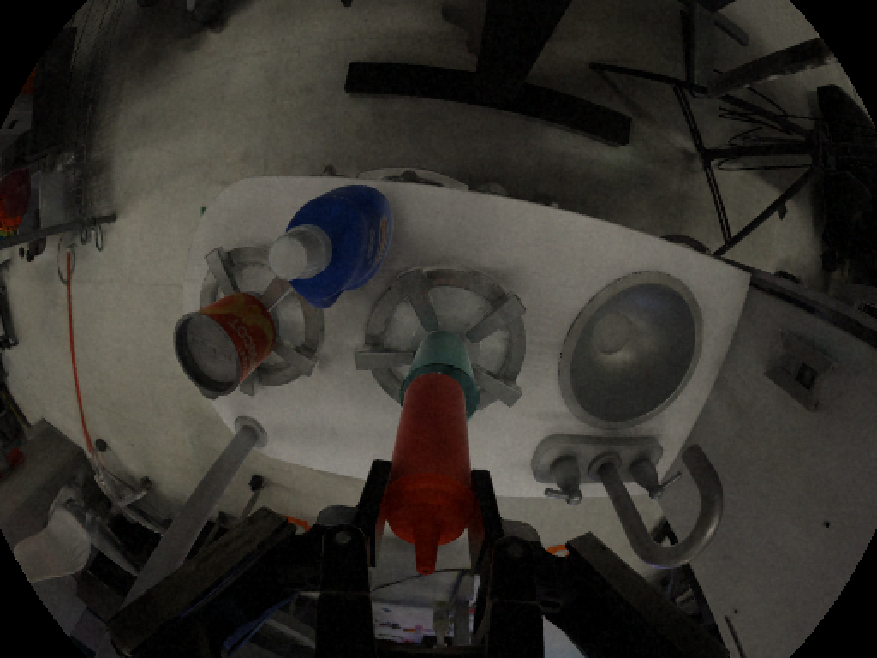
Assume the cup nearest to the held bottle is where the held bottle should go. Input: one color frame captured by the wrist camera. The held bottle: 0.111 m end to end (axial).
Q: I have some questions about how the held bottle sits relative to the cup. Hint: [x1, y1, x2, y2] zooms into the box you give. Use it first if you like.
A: [290, 320, 610, 640]
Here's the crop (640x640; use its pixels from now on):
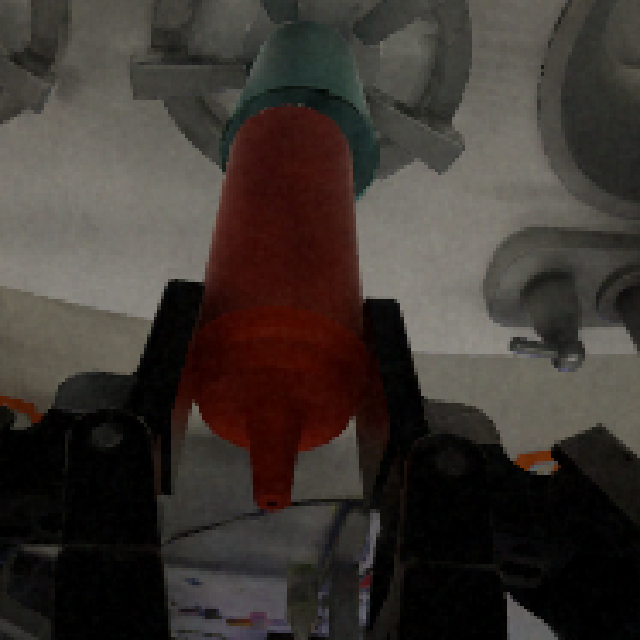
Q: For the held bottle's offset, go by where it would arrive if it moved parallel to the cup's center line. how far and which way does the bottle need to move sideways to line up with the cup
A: 3 mm right
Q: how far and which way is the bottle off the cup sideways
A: 3 mm left
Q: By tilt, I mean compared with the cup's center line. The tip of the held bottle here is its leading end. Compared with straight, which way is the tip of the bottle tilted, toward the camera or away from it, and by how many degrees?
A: Away from the camera, 3°
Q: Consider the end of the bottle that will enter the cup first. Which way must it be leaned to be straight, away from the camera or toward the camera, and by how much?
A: Toward the camera, 3°
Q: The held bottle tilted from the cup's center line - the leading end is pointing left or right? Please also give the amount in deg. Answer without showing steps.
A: left, 1°
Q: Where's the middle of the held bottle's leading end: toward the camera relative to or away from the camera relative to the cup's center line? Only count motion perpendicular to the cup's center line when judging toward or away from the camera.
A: toward
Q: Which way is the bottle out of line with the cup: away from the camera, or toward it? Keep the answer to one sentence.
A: It is out of line toward the camera.
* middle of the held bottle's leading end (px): (290, 157)
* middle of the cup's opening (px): (299, 157)
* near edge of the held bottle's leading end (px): (293, 103)
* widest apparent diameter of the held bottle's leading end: 120 px
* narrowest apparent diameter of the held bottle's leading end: 103 px
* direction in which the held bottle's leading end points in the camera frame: [0.02, -0.31, 0.95]
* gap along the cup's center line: 0.009 m
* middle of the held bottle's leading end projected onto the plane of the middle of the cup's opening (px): (291, 141)
